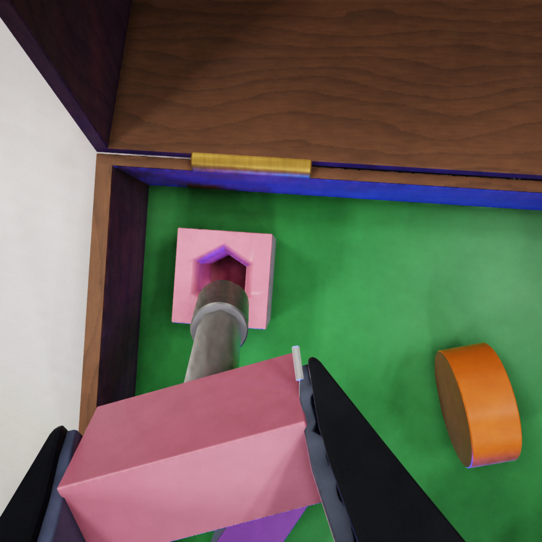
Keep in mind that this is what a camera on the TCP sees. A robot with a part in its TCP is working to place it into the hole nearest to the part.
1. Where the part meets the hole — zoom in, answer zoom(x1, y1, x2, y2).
zoom(130, 230, 330, 430)
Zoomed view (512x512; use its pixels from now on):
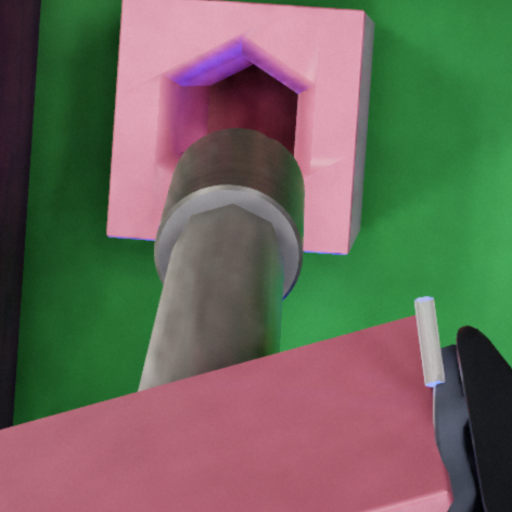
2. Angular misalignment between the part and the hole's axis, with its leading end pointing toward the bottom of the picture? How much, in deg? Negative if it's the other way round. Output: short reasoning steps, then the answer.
Leading end at (238, 190)
30 mm back along its center line: (214, 353)
If it were straight, that would be at (178, 222)
The difference has a component of 133.3 px toward the bottom of the picture
At about 15.21 px/mm, that's 133.3 / 15.21 = 8.8 mm
Its back end leans asin(8.8 / 30) = 17° that way, so its leading end points toward the top of the picture
Answer: -17
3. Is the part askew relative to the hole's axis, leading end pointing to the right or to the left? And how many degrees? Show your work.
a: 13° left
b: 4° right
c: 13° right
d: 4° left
Leading end at (238, 190)
30 mm back along its center line: (214, 353)
If it were straight, that would be at (178, 222)
The difference has a component of 32.4 px to the right
At about 15.14 px/mm, that's 32.4 / 15.14 = 2.1 mm
Its back end leans asin(2.1 / 30) = 4° that way, so its leading end points to the left
Answer: d
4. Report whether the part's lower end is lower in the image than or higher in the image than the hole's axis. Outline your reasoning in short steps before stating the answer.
Leading end at (238, 190), hole at (235, 124)
Gap along the axis ≈ 30.3 mm
Pushed straight in, it lands at (275, 169)
Its miss has a component of 45.1 px toward the bottom of the picture
Scale that way ≈ 9.43 px/mm
Offset = 45.1 / 9.43 = 4.8 mm
Answer: lower
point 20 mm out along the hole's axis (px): (206, 130)
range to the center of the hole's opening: 15.7 cm
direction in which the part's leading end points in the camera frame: [-0.03, -0.30, 0.95]
